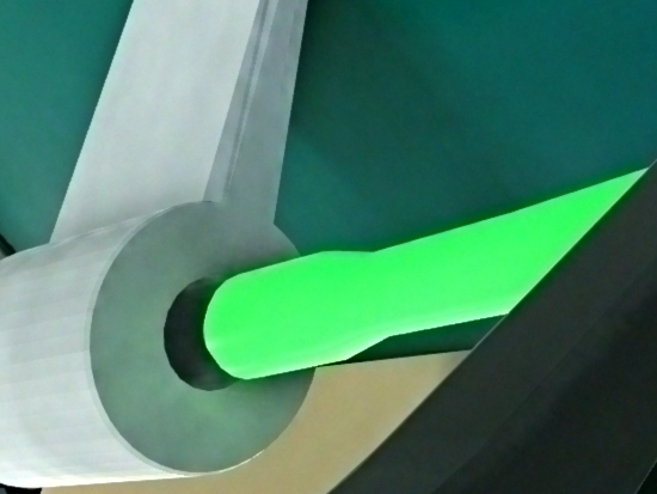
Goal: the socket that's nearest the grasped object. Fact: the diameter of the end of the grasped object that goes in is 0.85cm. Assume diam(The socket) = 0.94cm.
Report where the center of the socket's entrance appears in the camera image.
(214, 332)
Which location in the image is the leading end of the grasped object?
(229, 330)
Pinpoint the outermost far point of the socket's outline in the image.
(261, 323)
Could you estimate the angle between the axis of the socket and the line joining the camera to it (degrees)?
32.9
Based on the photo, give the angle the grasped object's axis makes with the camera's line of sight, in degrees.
37.6
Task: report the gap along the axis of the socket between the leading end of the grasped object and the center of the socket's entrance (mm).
1.5
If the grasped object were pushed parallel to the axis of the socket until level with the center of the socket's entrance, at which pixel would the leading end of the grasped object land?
(219, 331)
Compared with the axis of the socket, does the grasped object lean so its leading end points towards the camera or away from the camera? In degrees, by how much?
4.1 deg towards
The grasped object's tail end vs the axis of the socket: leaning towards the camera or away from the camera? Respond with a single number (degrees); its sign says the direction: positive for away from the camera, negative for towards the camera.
4.1
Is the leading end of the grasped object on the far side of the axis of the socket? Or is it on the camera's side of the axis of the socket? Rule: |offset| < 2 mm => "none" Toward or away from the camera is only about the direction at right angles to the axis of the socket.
none
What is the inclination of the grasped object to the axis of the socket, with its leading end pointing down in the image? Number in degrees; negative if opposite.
1.8
